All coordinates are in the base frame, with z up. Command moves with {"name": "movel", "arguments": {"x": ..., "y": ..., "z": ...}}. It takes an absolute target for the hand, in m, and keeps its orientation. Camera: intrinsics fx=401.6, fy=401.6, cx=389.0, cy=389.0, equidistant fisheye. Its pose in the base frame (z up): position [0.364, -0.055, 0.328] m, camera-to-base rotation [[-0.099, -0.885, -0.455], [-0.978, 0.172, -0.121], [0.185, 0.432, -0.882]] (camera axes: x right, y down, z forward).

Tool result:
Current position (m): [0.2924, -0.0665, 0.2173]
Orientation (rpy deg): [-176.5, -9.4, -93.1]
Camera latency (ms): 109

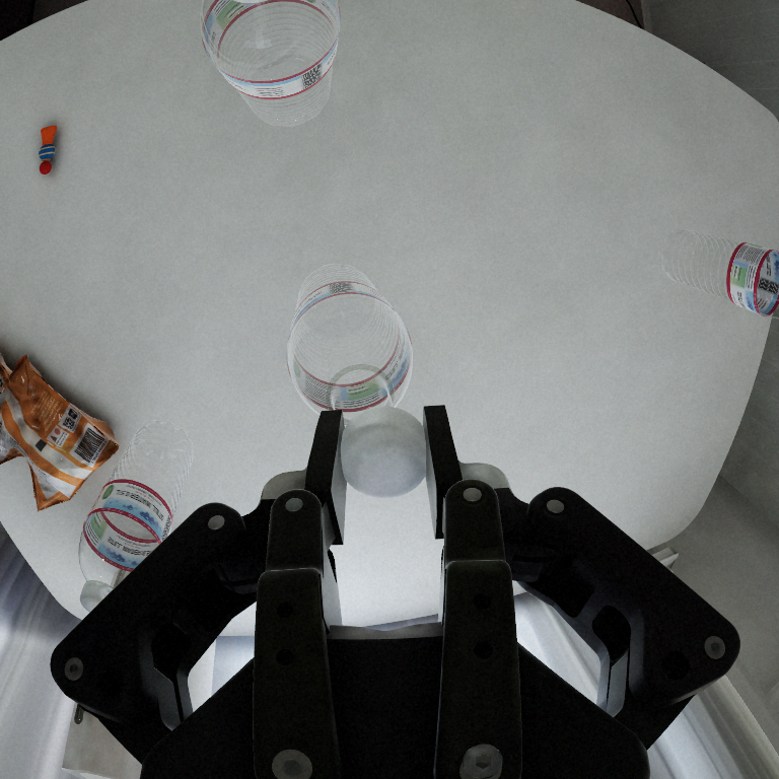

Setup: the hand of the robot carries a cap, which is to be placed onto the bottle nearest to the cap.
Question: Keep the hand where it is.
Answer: {"name": "movel", "arguments": {"x": 0.2924, "y": -0.0665, "z": 0.2173}}
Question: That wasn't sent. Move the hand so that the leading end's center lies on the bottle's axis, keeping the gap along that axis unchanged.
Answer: {"name": "movel", "arguments": {"x": 0.2928, "y": -0.0631, "z": 0.2173}}
